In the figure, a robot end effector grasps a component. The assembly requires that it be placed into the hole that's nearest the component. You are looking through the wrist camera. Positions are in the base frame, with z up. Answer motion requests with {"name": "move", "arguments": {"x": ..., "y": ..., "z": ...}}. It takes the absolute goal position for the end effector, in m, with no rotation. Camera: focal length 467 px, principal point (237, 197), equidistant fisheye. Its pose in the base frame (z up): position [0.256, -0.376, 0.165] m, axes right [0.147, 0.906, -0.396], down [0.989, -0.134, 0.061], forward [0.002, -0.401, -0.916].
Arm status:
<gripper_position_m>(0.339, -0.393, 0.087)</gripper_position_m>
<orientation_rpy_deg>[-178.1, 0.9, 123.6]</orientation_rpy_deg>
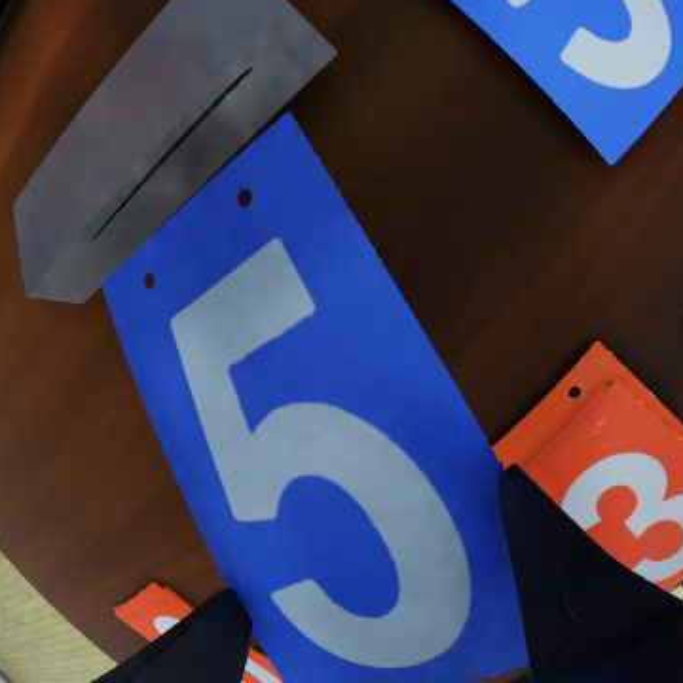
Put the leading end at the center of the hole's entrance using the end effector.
{"name": "move", "arguments": {"x": 0.325, "y": -0.404, "z": 0.076}}

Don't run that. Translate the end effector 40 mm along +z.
{"name": "move", "arguments": {"x": 0.339, "y": -0.393, "z": 0.127}}
